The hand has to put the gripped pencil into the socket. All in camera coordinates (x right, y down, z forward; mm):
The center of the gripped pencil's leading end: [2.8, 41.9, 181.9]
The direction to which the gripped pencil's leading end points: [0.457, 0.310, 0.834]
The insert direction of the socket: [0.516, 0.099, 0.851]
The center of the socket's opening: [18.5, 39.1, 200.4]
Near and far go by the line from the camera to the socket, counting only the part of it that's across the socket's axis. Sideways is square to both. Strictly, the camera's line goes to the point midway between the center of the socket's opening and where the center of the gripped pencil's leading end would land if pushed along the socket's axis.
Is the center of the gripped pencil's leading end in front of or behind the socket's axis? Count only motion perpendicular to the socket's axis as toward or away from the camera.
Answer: behind
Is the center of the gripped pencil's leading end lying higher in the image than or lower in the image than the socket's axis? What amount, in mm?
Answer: lower, 4.0 mm
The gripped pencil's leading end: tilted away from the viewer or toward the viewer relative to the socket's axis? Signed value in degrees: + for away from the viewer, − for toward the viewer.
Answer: +5.5
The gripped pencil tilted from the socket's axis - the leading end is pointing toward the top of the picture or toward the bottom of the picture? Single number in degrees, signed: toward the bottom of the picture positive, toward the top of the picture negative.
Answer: +11.3
